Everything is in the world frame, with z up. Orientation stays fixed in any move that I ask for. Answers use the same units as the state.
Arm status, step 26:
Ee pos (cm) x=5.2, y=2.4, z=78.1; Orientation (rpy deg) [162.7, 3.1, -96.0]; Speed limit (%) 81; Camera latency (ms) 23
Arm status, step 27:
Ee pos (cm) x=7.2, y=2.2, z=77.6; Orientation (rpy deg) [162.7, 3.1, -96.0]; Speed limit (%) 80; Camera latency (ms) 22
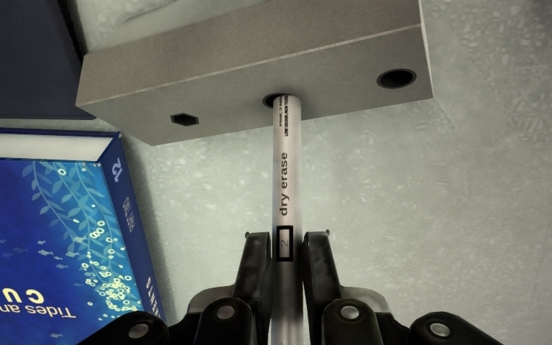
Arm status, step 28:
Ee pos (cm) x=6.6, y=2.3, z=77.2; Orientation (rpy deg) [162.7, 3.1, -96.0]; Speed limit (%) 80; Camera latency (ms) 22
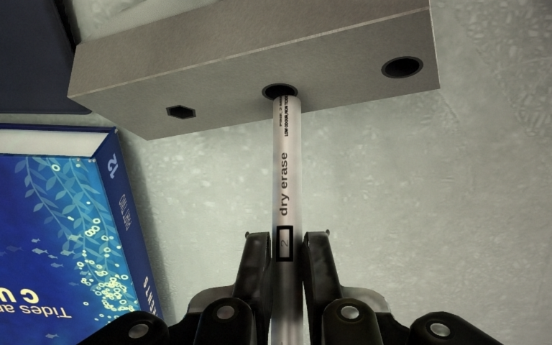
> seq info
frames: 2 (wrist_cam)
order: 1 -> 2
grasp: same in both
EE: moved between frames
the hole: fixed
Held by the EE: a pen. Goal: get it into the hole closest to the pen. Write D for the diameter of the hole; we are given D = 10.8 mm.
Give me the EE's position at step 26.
x=5.2, y=2.4, z=78.1
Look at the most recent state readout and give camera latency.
22 ms
